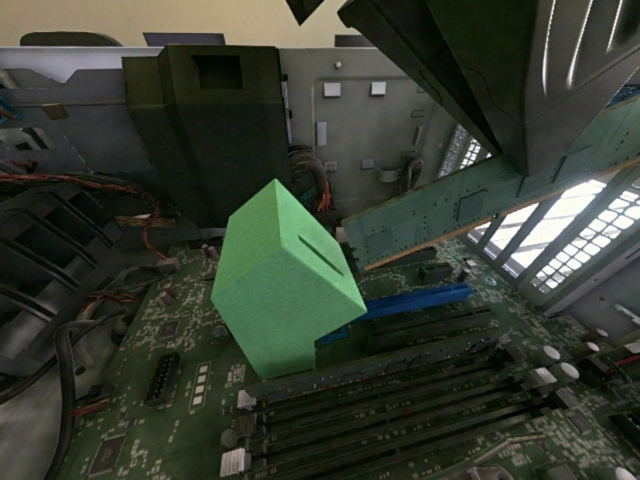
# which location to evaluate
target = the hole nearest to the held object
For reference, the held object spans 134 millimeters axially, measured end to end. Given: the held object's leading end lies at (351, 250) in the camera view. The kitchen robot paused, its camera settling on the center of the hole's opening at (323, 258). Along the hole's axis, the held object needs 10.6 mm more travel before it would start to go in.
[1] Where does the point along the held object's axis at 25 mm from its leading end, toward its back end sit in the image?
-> (411, 225)

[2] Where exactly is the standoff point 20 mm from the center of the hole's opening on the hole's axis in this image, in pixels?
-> (367, 230)

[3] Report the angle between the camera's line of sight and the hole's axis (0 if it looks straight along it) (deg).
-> 74

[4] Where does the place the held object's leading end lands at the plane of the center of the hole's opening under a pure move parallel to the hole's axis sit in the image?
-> (329, 264)

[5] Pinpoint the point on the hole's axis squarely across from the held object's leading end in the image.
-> (346, 244)

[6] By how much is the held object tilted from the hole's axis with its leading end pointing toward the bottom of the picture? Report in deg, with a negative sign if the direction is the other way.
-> -11

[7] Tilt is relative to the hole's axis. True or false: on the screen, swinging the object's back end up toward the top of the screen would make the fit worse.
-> False

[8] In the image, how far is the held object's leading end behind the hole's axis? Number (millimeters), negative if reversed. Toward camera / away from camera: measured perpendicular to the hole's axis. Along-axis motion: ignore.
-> 2.5

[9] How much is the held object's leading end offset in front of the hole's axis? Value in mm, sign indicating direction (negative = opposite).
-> -2.5

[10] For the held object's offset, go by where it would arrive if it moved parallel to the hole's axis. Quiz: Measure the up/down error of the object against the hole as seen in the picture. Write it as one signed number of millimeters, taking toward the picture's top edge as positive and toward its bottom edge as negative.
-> -3.1 mm

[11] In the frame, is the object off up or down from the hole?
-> down

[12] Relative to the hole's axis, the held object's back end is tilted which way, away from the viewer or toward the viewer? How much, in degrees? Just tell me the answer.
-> 12 degrees away

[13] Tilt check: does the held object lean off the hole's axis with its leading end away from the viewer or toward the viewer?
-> Toward
